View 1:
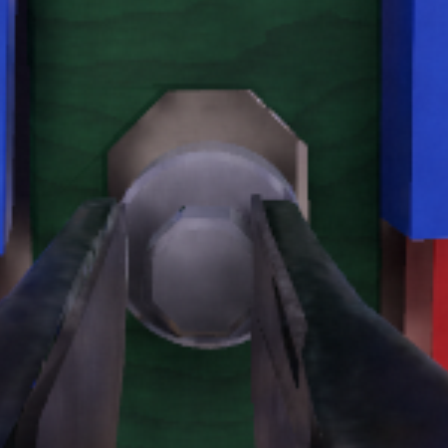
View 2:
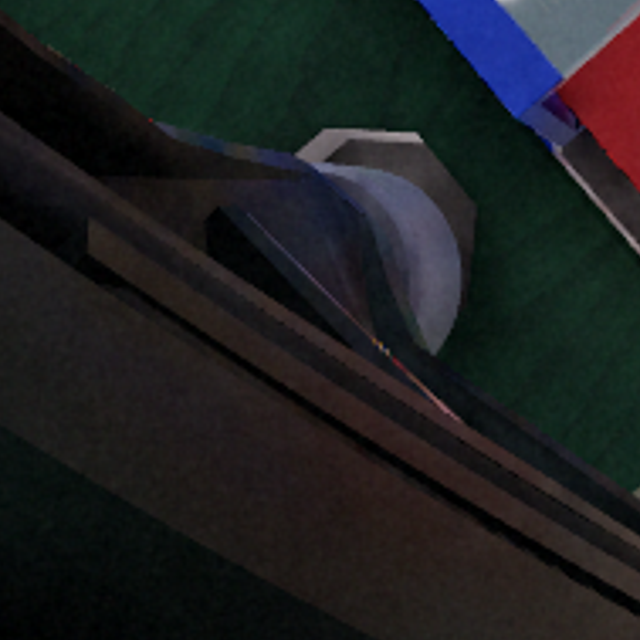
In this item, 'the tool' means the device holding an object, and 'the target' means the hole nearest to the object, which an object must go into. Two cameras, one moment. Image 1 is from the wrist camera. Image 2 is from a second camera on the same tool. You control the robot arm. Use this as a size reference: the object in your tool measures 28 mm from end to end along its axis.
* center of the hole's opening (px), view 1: [209, 191]
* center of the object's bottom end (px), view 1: [210, 232]
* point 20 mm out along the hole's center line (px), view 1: [228, 218]
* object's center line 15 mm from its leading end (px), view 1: [207, 255]
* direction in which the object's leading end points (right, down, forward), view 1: [0.00, -0.05, 1.00]
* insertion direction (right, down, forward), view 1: [-0.14, -0.06, 0.99]
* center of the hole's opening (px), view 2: [353, 247]
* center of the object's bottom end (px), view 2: [362, 278]
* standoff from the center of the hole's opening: 4 mm
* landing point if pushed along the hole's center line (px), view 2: [375, 281]
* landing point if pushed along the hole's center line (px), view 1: [206, 226]
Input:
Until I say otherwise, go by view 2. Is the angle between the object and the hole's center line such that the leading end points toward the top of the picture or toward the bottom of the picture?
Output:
up
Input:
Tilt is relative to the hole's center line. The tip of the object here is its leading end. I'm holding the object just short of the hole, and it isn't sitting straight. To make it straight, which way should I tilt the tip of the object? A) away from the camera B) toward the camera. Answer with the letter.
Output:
A
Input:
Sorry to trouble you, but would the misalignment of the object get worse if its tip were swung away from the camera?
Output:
No
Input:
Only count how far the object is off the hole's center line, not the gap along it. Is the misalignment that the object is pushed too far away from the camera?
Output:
No
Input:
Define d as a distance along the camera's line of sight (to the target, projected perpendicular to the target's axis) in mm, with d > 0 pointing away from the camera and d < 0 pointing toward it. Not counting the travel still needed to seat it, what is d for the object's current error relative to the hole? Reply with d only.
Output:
-4
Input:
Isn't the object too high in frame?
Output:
No
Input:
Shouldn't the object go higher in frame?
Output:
Yes
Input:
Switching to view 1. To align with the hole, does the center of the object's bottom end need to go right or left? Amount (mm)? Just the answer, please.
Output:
0 mm
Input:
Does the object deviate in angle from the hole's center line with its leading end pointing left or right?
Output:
right
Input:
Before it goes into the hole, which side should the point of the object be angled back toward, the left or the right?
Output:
It should be angled back toward the left.
